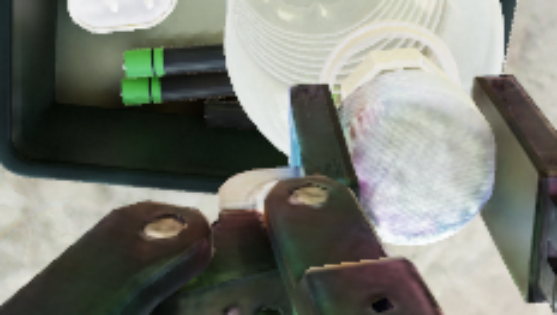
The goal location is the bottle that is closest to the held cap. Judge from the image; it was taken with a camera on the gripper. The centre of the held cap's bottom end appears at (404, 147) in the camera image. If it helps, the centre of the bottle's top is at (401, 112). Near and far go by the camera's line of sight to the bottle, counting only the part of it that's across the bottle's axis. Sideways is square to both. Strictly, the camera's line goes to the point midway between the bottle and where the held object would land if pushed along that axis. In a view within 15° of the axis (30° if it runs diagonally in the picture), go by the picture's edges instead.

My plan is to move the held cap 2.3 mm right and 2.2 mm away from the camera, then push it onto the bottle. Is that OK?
Yes. It's already straight, so go ahead.
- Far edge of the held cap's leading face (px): (437, 211)
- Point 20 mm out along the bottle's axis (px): (422, 152)
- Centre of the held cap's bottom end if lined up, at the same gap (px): (422, 152)
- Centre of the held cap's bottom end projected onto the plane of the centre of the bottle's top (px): (385, 108)
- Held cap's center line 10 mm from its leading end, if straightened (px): (415, 170)
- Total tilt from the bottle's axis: 1°
